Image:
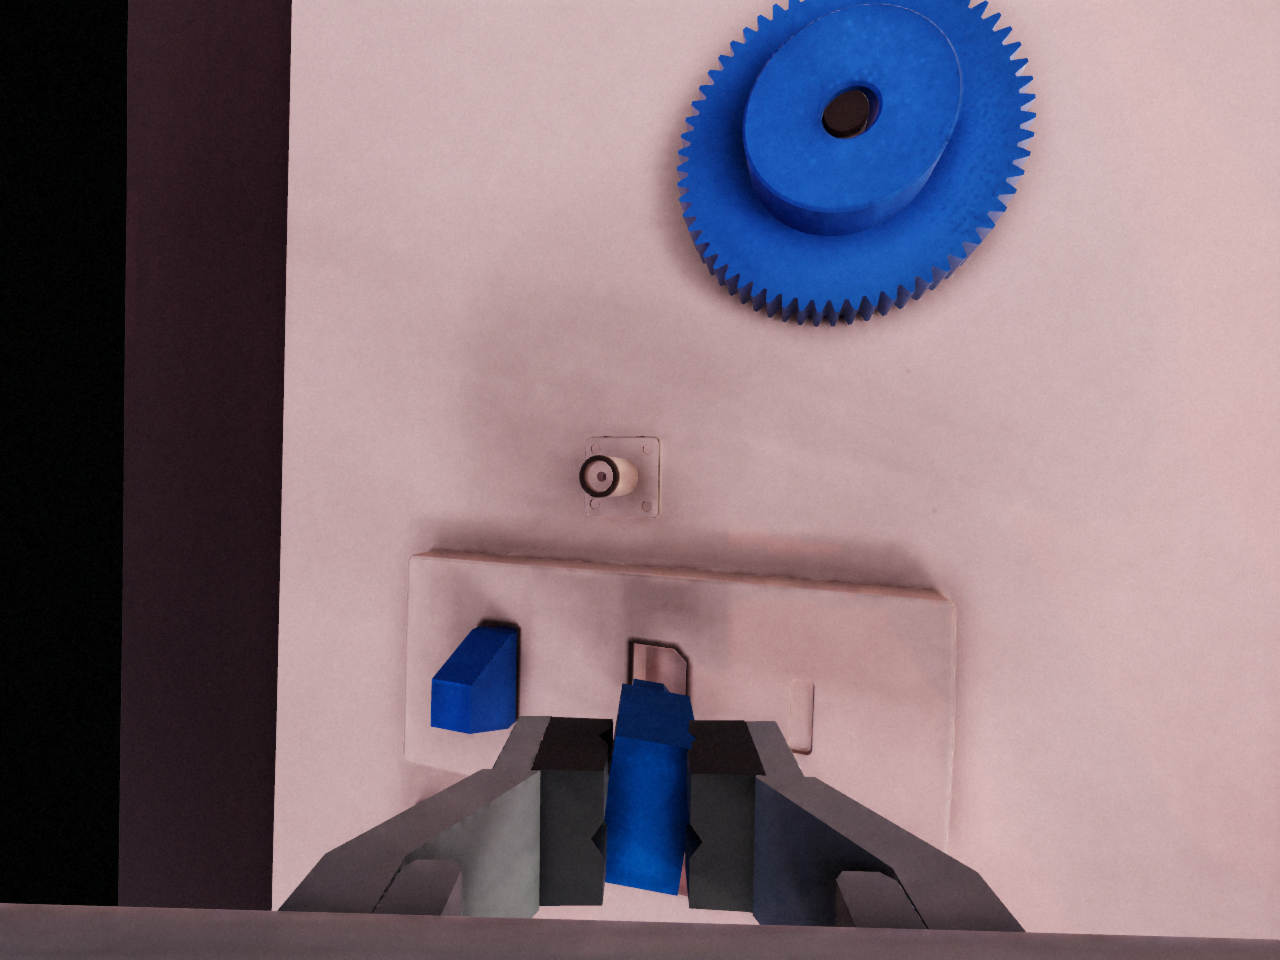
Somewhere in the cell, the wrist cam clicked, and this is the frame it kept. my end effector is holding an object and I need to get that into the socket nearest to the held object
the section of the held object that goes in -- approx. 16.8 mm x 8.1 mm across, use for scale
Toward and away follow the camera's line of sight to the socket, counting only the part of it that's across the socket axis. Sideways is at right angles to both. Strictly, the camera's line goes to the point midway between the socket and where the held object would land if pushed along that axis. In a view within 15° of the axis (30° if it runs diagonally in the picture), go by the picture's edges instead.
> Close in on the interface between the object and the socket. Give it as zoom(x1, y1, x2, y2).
zoom(460, 590, 720, 850)
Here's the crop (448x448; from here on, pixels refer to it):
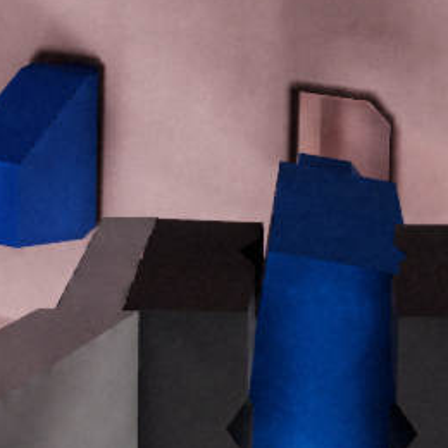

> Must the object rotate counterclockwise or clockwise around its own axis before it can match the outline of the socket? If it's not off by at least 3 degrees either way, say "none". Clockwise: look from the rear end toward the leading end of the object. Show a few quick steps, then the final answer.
Across its leading end, its midline runs from [286, 225] to [357, 238]
Matched to the socket, that would run from [285, 231] to [357, 233]
So it's rolled about 8° clockwise
=> Counterclockwise

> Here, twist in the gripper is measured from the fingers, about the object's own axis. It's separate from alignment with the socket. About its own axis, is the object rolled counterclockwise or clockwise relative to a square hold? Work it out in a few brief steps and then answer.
Across its leading end, its midline runs from [286, 225] to [357, 238]
Square in the fingers, that would run from [285, 231] to [357, 233]
So it's rolled about 9° clockwise
=> Clockwise

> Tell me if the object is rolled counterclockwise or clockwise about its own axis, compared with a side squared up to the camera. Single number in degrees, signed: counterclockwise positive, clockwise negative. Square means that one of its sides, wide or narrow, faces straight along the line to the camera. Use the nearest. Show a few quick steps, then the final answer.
Across its leading end, its midline runs from [286, 225] to [357, 238]
Square to the camera, that would run from [285, 231] to [357, 233]
So it's rolled about 9° clockwise
=> -9

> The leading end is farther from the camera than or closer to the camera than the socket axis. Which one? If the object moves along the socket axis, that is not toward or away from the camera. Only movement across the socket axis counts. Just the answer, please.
Farther

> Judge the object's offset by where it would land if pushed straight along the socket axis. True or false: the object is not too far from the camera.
False

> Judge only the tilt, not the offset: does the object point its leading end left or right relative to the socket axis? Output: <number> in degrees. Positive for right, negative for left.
-14

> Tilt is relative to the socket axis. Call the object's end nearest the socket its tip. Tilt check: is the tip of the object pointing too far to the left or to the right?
left
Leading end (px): [321, 232]
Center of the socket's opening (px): [341, 180]
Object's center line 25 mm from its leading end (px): [319, 386]
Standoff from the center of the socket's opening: 9.5 mm
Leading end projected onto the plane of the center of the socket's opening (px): [342, 195]
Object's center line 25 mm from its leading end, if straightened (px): [242, 371]
